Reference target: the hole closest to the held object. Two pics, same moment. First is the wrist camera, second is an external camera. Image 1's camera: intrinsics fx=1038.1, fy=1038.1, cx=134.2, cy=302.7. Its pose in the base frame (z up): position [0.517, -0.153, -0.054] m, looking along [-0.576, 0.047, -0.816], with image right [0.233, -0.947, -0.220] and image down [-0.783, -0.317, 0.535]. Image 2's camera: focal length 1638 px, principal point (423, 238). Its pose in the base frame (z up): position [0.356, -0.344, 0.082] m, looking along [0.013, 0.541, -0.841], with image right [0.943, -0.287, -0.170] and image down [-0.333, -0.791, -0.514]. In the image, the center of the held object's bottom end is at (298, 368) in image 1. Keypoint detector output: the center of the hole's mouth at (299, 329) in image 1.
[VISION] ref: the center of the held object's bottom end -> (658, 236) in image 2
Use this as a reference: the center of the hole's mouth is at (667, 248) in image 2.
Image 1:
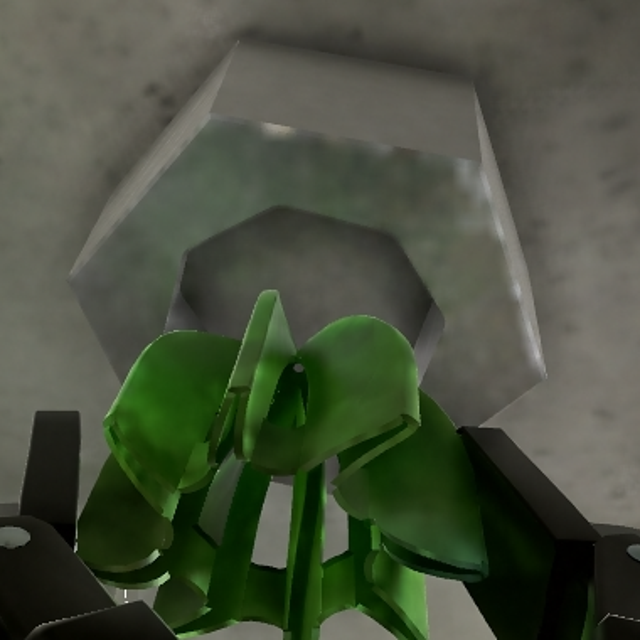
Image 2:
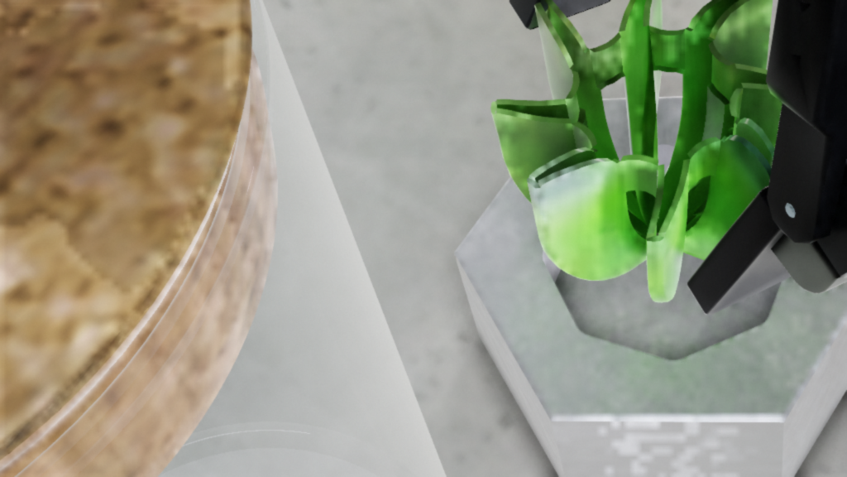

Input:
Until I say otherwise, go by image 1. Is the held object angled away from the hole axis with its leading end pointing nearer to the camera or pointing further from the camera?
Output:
Further

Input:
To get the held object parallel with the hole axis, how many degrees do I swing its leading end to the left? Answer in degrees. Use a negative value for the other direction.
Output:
0

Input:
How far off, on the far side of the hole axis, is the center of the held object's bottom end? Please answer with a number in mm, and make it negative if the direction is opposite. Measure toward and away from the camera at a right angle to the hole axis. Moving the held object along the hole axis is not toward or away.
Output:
+2.5

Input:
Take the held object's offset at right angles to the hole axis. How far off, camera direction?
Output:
2.5 mm too far from the camera.
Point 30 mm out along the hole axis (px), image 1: (282, 431)
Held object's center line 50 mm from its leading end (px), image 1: (265, 562)
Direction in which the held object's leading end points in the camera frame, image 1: [0.23, -0.50, 0.84]
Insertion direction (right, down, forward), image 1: [0.22, -0.54, 0.82]
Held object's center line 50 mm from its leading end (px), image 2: (653, 85)
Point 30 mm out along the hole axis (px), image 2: (660, 169)
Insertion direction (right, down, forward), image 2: [0.17, 0.51, 0.84]
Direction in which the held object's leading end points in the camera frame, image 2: [0.14, 0.54, 0.83]
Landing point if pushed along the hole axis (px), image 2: (660, 257)
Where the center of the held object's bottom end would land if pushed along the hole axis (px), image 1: (302, 341)

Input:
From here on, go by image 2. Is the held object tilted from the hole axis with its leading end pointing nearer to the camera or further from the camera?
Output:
Nearer

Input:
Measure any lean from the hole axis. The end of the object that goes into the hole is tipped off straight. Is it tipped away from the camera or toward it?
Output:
toward
